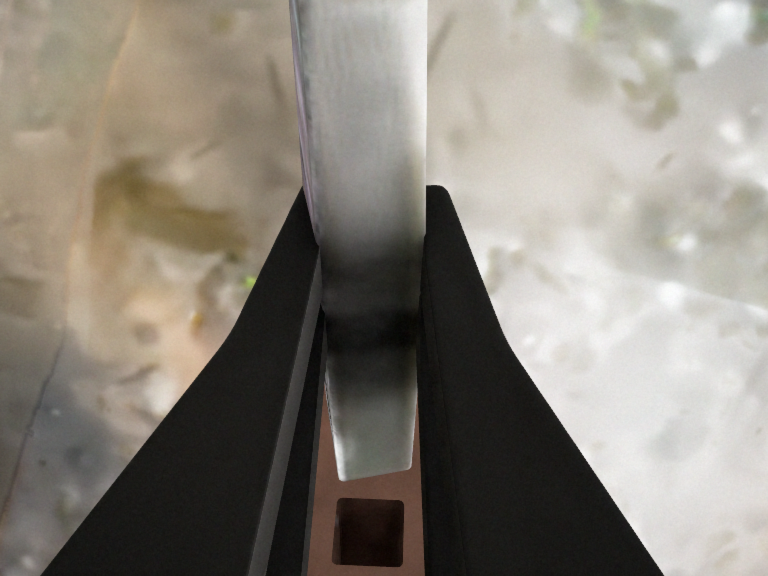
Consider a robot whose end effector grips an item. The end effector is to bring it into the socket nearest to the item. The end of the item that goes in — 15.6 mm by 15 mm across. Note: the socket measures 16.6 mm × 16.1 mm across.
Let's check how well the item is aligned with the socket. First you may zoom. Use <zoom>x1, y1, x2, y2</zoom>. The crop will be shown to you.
<zoom>180, 176, 580, 576</zoom>
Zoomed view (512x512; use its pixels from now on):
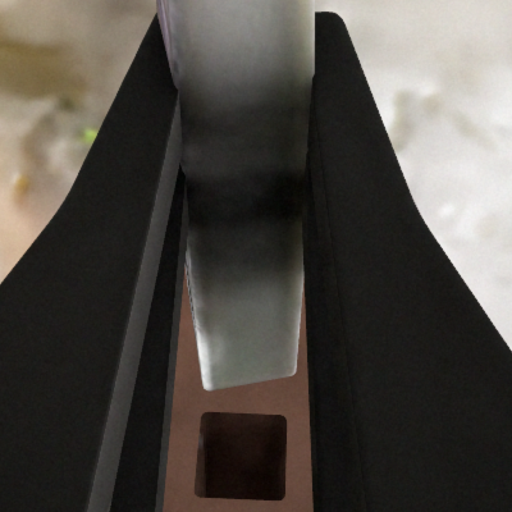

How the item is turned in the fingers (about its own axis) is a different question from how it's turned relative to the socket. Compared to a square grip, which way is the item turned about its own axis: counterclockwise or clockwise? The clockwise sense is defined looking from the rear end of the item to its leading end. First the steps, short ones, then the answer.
Across its leading end, its midline runs from [196, 349] to [287, 332]
Square in the fingers, that would run from [195, 340] to [288, 341]
So it's rolled about 12° counterclockwise
=> counterclockwise

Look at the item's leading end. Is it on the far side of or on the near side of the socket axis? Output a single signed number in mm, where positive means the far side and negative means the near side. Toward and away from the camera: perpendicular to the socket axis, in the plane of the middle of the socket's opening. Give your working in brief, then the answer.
Leading end at [242, 341], socket at [241, 455]
Gap along the axis ≈ 34.2 mm
Pushed straight in, it lands at [242, 439]
Its miss has a component of 15.5 px to the far side
Scale that way ≈ 5.14 px/mm
Offset = 15.5 / 5.14 = 3.0 mm
=> +3.0

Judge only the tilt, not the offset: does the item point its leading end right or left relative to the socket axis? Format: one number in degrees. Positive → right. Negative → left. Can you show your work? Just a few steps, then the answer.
Leading end at [242, 341]
50 mm back along its center line: [236, 183]
If it were straight, that would be at [242, 135]
The difference has a component of 5.7 px left
At about 7.98 px/mm, that's 5.7 / 7.98 = 0.7 mm
Its rear end leans asin(0.7 / 50) = 1° that way, so its leading end points right
=> +1

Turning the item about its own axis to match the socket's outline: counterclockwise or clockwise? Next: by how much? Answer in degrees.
clockwise, 13°

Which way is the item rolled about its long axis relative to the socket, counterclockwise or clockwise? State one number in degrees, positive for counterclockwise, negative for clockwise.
+13

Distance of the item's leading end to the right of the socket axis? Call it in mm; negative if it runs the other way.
+0.1

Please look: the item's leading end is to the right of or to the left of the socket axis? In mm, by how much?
right, 0.1 mm

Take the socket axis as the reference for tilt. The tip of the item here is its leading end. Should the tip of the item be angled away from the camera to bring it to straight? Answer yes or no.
no

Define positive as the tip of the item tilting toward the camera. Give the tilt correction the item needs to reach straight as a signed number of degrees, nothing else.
9

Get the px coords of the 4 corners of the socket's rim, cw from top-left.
[200, 411], [287, 415], [285, 501], [193, 497]

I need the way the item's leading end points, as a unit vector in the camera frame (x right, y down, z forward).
[0.00, 0.53, 0.85]

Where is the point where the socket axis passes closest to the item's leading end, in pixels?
[241, 357]
